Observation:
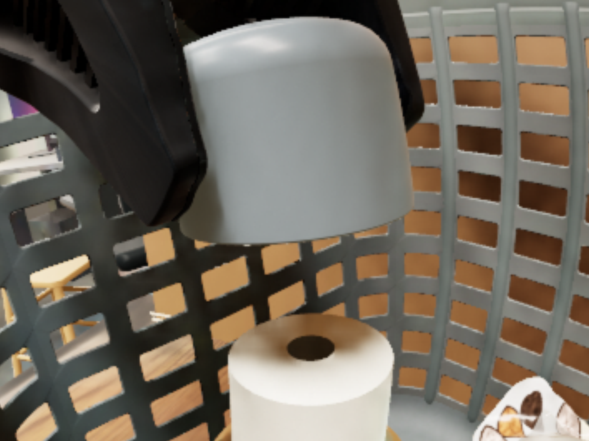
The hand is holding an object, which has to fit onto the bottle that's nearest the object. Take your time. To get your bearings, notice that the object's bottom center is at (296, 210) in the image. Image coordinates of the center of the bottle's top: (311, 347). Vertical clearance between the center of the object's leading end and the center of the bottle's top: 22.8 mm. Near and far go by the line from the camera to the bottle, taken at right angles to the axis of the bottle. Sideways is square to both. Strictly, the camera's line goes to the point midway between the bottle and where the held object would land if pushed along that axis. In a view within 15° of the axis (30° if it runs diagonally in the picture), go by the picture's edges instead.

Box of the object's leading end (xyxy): [181, 187, 414, 246]
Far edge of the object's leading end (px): (296, 190)
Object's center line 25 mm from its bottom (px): (262, 34)
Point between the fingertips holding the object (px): (305, 157)
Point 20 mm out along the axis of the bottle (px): (307, 227)
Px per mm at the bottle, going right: 6.0
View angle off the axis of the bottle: 59°
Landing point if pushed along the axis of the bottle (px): (303, 350)
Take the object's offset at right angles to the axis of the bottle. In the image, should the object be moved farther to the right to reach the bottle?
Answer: Yes
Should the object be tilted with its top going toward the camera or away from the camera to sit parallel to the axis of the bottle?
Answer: Toward
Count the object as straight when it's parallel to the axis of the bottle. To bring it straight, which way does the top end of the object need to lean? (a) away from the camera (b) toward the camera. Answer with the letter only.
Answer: b
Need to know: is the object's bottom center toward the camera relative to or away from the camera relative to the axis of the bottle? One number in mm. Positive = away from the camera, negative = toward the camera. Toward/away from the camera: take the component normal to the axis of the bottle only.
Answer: -1.0
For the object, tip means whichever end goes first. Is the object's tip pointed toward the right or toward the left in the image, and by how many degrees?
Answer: Toward the right, 3°
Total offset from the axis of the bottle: 1.7 mm
